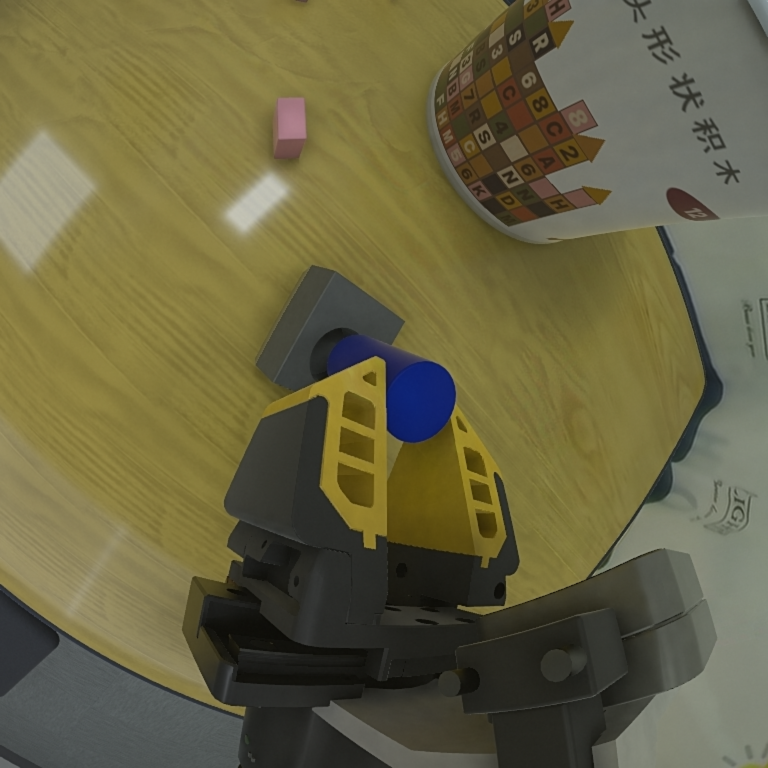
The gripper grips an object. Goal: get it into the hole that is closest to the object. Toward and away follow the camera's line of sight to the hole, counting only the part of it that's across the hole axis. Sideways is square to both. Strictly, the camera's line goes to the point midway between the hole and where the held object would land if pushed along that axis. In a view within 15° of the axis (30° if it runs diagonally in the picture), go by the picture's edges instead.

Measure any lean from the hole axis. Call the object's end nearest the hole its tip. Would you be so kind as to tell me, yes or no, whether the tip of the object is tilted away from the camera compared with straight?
Yes
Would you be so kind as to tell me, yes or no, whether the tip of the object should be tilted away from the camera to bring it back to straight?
No
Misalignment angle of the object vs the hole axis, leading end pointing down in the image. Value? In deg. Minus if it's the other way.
0.3
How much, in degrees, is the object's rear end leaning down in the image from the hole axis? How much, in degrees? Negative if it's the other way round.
-0.3
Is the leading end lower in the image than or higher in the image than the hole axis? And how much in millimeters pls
higher, 2 mm
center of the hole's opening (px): (338, 359)
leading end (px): (355, 364)
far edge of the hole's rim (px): (359, 372)
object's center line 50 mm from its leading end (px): (410, 396)
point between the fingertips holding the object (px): (404, 379)
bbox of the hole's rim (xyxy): [309, 327, 365, 389]
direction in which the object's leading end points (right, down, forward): [-0.44, -0.26, 0.86]
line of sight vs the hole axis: 36.5°
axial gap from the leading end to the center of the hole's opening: 14 mm
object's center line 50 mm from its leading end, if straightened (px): (430, 410)
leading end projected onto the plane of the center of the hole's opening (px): (340, 355)
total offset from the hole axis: 2 mm
